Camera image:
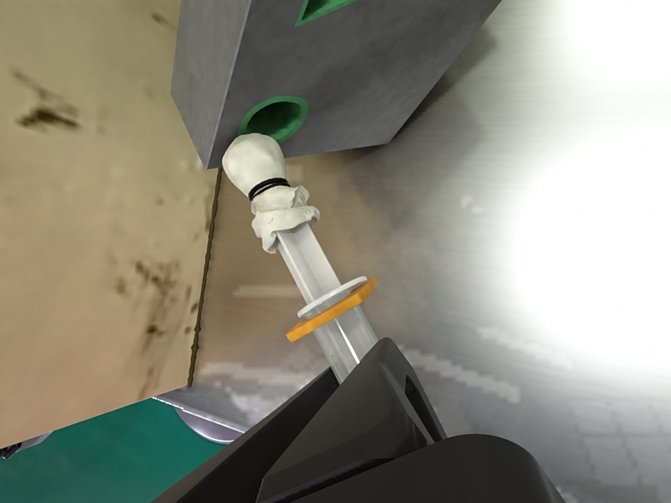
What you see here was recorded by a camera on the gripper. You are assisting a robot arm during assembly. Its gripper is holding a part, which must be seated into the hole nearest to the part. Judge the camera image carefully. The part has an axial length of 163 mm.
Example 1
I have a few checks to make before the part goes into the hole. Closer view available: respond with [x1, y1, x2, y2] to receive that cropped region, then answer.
[80, 70, 380, 370]
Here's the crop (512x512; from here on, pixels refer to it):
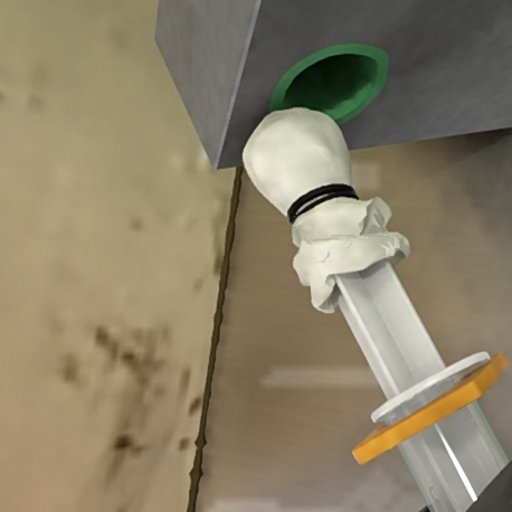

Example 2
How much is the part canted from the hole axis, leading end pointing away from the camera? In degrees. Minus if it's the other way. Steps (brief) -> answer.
Leading end at (280, 122)
50 mm back along its center line: (398, 345)
If it were straight, that would be at (391, 346)
The difference has a component of 3.1 px farther from the camera
At about 1.27 px/mm, that's 3.1 / 1.27 = 2.4 mm
Its tail end leans asin(2.4 / 50) = 3° that way, so its leading end points closer to the camera
Final answer: -3

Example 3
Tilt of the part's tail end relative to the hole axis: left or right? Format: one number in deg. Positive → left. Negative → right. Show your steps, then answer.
Leading end at (280, 122)
50 mm back along its center line: (398, 345)
If it were straight, that would be at (391, 346)
The difference has a component of 6.5 px right
At about 5.58 px/mm, that's 6.5 / 5.58 = 1.2 mm
Its tail end leans asin(1.2 / 50) = 1° that way, so its leading end points left
Final answer: -1
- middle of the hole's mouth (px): (331, 90)
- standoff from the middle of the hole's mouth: 1.6 mm
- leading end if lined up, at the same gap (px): (335, 96)
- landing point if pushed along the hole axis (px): (277, 116)
